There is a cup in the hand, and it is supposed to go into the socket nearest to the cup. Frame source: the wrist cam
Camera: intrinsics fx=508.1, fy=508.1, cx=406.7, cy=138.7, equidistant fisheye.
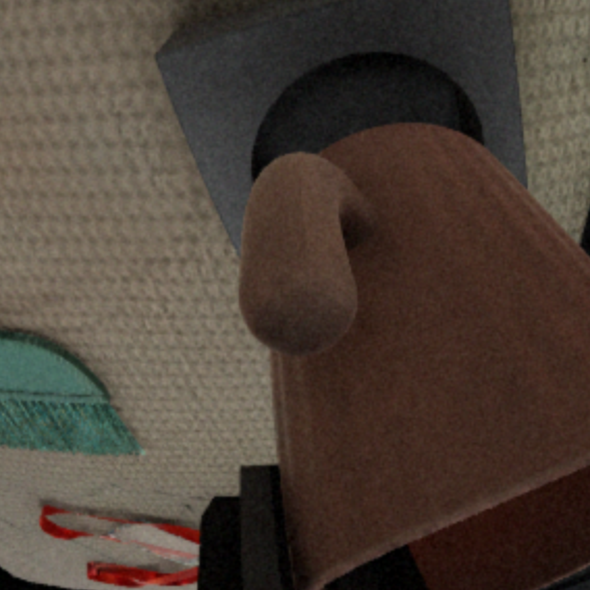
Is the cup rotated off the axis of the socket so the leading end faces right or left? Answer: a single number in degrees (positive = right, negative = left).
-1
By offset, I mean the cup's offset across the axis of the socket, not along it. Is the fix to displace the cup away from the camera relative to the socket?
No
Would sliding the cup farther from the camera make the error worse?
Yes
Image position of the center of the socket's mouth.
(372,168)
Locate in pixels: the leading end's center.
(394,237)
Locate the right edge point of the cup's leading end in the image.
(509,191)
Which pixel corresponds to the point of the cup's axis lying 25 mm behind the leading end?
(418,293)
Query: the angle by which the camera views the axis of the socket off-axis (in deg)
30
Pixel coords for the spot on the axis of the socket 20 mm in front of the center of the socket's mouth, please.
(384,201)
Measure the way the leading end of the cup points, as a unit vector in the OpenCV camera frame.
[-0.26, -0.42, 0.87]
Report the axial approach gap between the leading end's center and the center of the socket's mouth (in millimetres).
23.8
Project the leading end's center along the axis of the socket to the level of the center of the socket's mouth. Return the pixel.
(379,195)
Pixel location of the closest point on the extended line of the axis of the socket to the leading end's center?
(387,208)
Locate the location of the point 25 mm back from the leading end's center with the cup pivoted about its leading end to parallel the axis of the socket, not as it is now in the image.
(416,293)
